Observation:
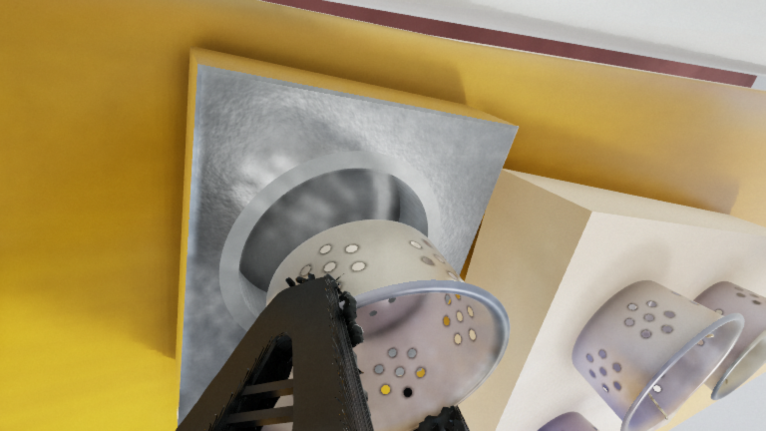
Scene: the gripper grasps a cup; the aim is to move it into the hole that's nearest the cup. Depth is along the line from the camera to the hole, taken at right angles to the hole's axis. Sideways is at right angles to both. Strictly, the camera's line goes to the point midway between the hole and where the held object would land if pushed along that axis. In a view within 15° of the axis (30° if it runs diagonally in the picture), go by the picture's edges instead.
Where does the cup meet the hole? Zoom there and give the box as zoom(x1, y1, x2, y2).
zoom(150, 71, 510, 431)
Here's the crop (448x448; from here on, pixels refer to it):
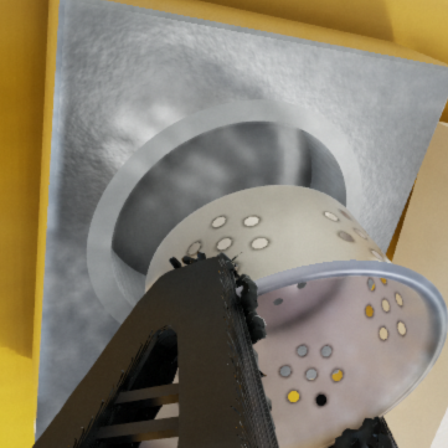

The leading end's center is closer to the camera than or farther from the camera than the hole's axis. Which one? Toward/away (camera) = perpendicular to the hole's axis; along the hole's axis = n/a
farther

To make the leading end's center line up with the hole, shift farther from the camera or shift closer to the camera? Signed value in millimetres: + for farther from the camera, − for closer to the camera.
-8.7

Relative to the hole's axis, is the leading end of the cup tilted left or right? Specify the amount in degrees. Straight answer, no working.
right, 10.2 degrees

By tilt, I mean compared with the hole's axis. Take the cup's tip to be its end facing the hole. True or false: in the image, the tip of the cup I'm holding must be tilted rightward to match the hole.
False

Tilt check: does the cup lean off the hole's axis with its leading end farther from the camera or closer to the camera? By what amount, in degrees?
closer, 2.2 degrees
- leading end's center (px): [257, 268]
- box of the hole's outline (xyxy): [112, 121, 345, 330]
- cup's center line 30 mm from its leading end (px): [289, 362]
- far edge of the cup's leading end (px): [292, 320]
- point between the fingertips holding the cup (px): [285, 336]
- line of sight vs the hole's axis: 41.6 degrees
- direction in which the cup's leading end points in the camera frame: [-0.30, -0.58, 0.76]
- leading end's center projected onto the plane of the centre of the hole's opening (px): [250, 256]
